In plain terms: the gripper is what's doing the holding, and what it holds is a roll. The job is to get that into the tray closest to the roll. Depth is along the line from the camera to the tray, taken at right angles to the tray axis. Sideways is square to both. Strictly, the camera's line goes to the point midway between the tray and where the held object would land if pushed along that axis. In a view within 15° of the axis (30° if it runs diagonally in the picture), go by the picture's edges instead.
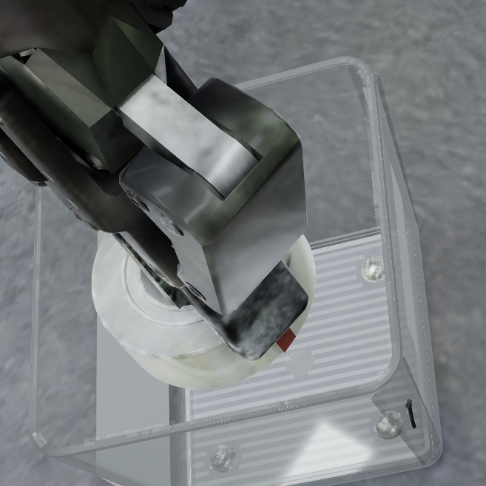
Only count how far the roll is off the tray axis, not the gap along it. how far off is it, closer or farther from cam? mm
closer, 16 mm
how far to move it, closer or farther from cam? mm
farther, 16 mm
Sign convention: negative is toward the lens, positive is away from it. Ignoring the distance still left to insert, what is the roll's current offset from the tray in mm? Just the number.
-16
